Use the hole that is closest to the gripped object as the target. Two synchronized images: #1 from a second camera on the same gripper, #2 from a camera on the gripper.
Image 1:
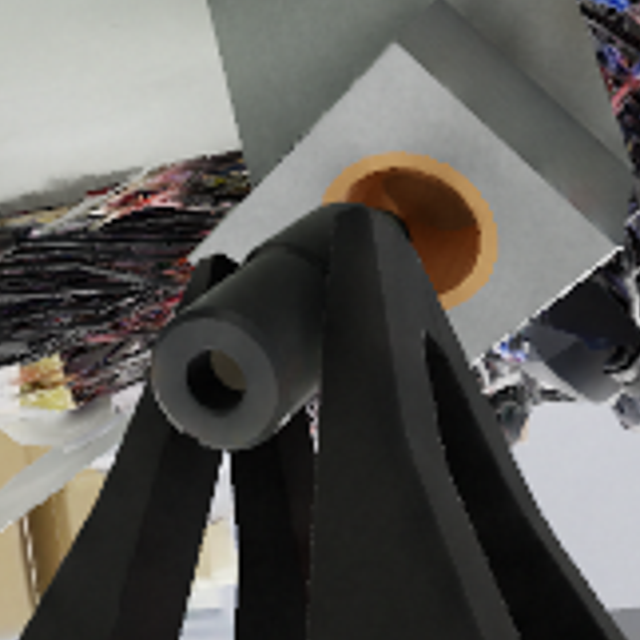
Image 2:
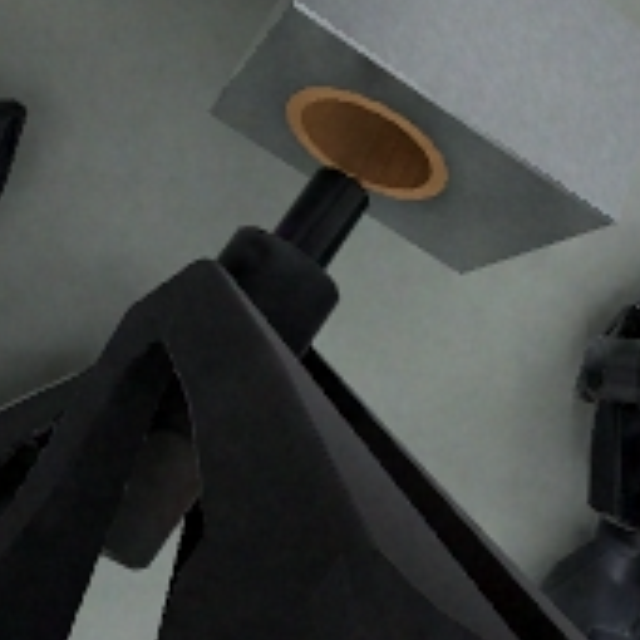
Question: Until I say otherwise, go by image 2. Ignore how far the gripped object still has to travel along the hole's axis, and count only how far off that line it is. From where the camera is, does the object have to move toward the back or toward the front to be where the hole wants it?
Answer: front
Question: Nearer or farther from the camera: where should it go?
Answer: nearer
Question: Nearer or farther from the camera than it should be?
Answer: farther
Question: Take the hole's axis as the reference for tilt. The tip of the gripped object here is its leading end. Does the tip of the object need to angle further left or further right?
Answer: Further left
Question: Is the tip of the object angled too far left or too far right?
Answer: Too far right
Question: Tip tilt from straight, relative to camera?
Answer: 6° toward the camera.
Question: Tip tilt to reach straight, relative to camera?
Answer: 6° away from the camera.
